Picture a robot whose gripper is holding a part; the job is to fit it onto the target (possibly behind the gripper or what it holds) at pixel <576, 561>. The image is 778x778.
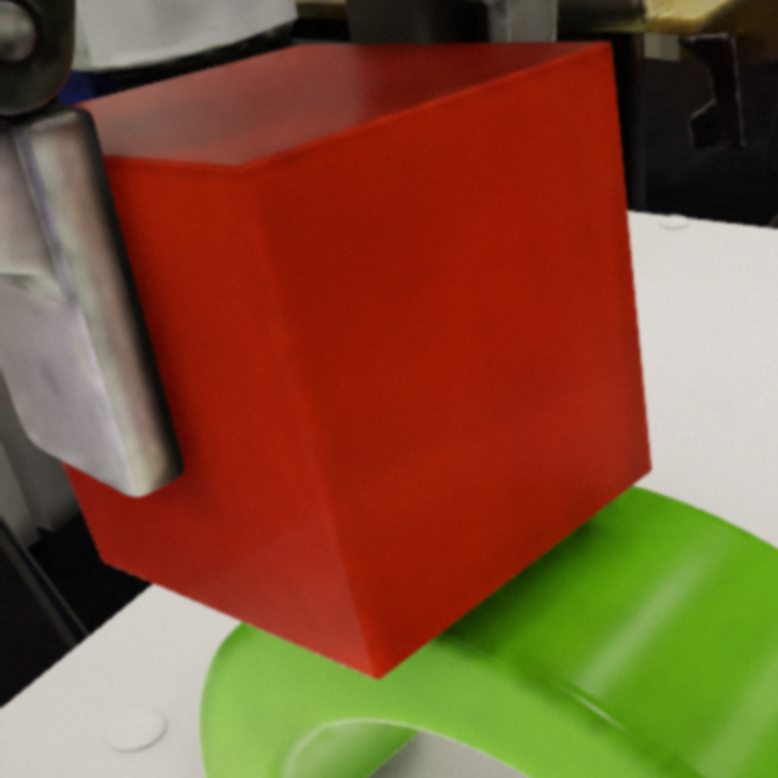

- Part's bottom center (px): x=382, y=516
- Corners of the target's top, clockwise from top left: x=396, y=612, x=589, y=464, x=739, y=514, x=559, y=686
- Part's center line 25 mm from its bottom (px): x=338, y=331
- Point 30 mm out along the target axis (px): x=565, y=342
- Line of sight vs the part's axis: 62°
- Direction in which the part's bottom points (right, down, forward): [0.11, 0.83, 0.54]
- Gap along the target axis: 4.4 mm
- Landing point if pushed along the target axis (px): x=387, y=544

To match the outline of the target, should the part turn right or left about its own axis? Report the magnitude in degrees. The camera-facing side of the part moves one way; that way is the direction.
1° right

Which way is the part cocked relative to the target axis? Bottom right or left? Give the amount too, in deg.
4° right

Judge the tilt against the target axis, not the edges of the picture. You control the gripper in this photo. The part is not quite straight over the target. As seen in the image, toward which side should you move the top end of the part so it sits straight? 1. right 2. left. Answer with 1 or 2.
1

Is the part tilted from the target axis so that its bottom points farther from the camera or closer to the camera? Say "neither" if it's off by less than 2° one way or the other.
Closer

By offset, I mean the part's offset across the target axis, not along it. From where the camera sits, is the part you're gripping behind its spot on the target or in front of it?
Behind
